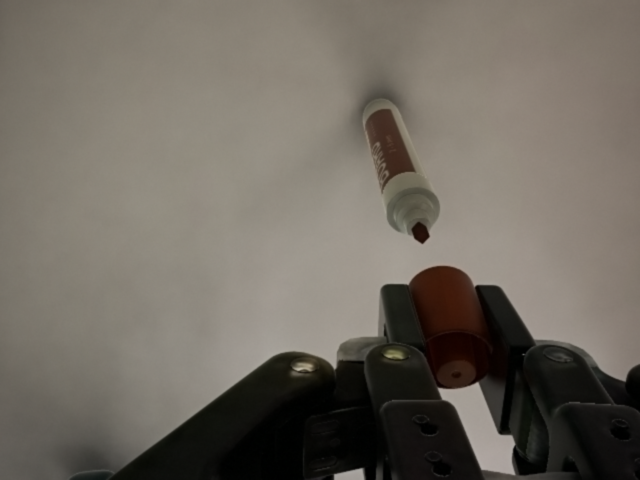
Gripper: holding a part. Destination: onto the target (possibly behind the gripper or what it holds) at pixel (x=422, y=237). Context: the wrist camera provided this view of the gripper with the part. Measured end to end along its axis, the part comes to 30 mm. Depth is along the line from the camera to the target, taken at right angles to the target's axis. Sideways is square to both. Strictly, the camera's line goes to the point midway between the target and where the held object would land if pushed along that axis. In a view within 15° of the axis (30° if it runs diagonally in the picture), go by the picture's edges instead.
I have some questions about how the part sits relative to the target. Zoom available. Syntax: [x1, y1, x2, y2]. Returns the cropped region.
[350, 220, 550, 420]
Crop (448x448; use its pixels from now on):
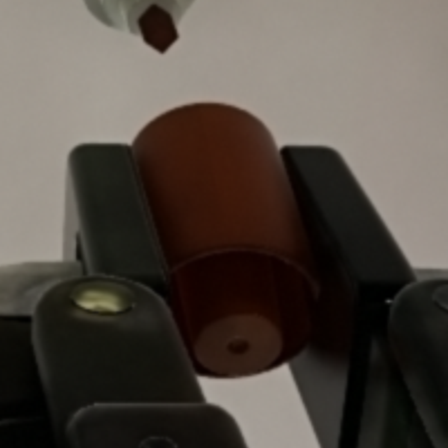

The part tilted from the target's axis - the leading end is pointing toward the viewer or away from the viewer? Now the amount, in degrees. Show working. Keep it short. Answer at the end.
If it were straight, the part would be seen about 37° from end-on
It's seen about 39° from end-on
Its back end leans 39 - 37 = 2° away from the viewer, so its leading end points toward the viewer
=> 2° toward

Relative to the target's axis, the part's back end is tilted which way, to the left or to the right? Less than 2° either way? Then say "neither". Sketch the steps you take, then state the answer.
Leading end at (201, 162)
30 mm back along its center line: (238, 343)
If it were straight, that would be at (259, 332)
The difference has a component of 24.2 px to the left
At about 9.92 px/mm, that's 24.2 / 9.92 = 2.4 mm
Its back end leans asin(2.4 / 30) = 5° that way, so its leading end points to the right
=> Left

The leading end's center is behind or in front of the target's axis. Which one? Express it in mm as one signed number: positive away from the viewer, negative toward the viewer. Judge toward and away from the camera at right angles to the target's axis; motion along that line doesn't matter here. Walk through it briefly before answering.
Leading end at (201, 162), target at (161, 40)
Gap along the axis ≈ 26.5 mm
Pushed straight on, it lands at (163, 50)
Its miss has a component of 10.2 px away from the viewer
Scale that way ≈ 6.22 px/mm
Offset = 10.2 / 6.22 = 1.6 mm
=> 1.6
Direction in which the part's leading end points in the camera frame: [0.03, -0.55, 0.83]
